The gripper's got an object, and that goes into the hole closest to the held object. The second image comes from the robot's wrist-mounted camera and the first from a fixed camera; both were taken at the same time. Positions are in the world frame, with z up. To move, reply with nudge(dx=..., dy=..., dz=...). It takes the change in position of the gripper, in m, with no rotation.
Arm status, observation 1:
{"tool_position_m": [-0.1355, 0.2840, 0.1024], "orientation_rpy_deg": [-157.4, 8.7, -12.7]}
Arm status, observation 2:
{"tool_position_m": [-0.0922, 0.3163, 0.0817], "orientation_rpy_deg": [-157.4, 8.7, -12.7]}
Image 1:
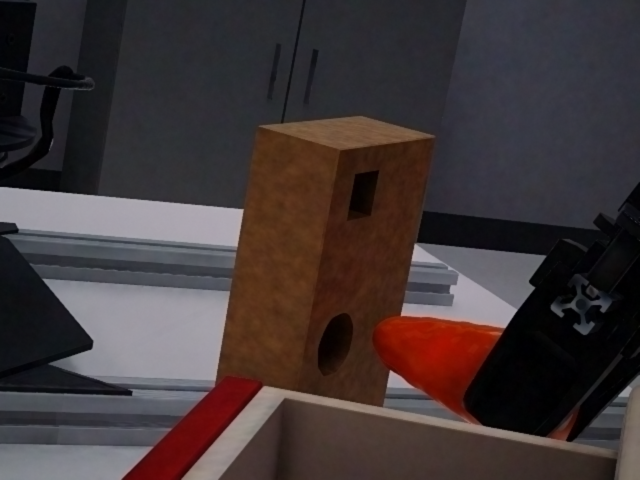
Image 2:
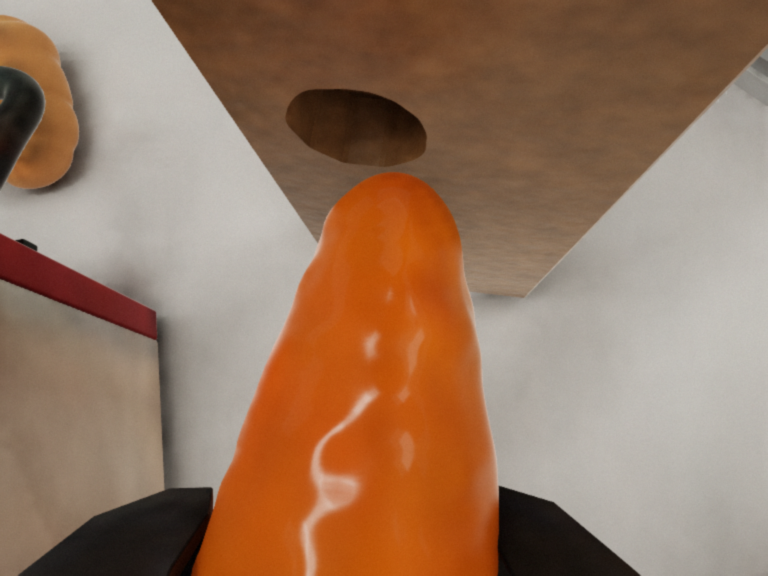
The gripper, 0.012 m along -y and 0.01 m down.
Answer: nudge(dx=0.0000, dy=-0.0120, dz=-0.0100)
